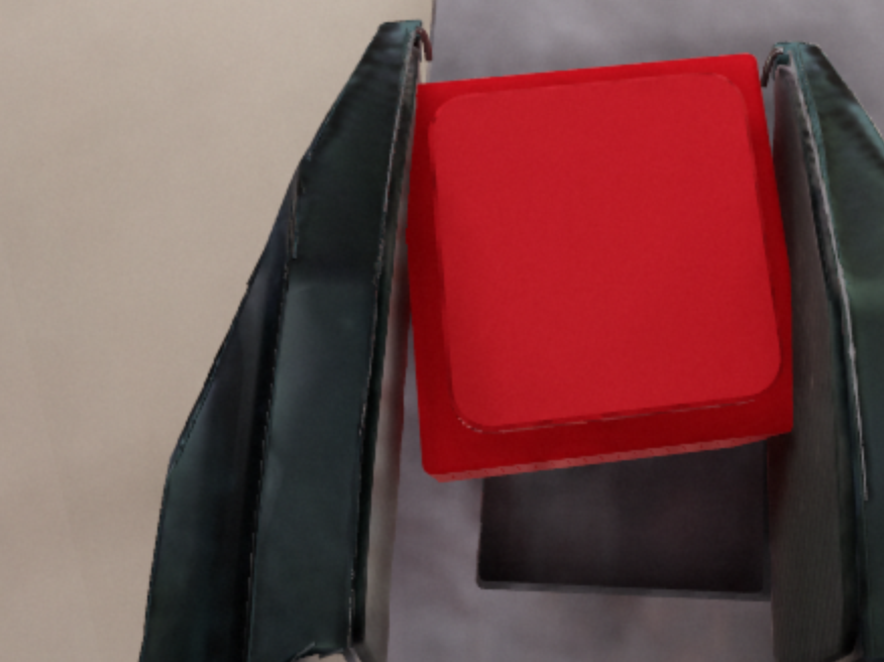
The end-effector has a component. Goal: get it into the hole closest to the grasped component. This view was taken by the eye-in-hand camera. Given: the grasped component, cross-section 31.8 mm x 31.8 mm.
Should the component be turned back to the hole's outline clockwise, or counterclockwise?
clockwise
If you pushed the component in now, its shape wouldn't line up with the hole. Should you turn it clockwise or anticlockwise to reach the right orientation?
Turn it clockwise.
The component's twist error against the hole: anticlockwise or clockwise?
The twist error is anticlockwise.
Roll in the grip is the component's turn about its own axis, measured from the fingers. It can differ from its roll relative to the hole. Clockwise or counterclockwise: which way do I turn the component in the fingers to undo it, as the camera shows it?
clockwise
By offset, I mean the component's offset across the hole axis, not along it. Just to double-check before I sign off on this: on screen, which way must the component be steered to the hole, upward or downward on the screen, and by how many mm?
Downward, 11.6 mm
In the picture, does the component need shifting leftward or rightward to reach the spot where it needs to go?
It needs shifting rightward.
